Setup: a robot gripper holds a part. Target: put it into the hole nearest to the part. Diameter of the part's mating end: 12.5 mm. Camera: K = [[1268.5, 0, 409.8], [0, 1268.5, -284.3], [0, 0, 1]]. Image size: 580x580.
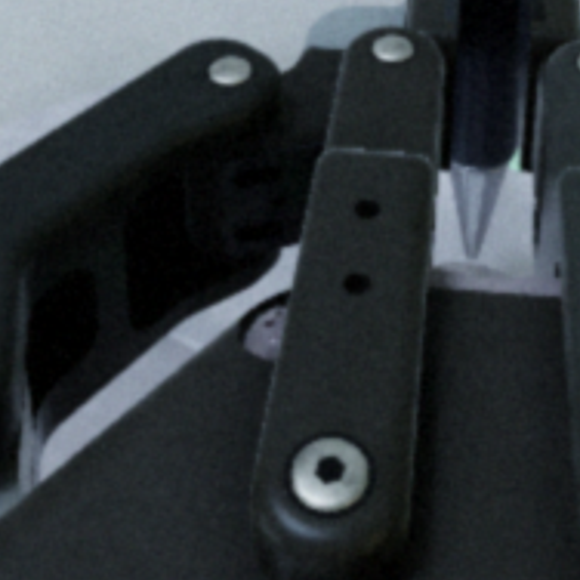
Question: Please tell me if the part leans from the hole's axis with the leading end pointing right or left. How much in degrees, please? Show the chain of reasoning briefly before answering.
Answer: Leading end at [471, 257]
30 mm back along its center line: [482, 90]
If it were straight, that would be at [491, 77]
The difference has a component of 7.6 px left
At about 6.39 px/mm, that's 7.6 / 6.39 = 1.2 mm
Its back end leans asin(1.2 / 30) = 2° that way, so its leading end points right
So: 2 deg right

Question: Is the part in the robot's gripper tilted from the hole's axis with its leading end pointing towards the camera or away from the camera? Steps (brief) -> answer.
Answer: If it were straight, the part would be seen about 62° from end-on
It's seen about 53° from end-on
Its back end leans 62 - 53 = 9° towards the camera, so its leading end points away from the camera
So: away

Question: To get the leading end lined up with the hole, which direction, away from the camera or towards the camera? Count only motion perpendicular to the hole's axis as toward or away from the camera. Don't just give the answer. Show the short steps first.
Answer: Leading end at [471, 257], hole at [471, 292]
Gap along the axis ≈ 4.3 mm
Pushed straight in, it lands at [468, 282]
Its miss has a component of 9.1 px away from the camera
Scale that way ≈ 3.27 px/mm
Offset = 9.1 / 3.27 = 2.8 mm
So: towards
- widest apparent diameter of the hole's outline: 115 px
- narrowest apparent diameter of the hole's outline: 60 px
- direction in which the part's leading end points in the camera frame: [-0.04, 0.97, 0.25]
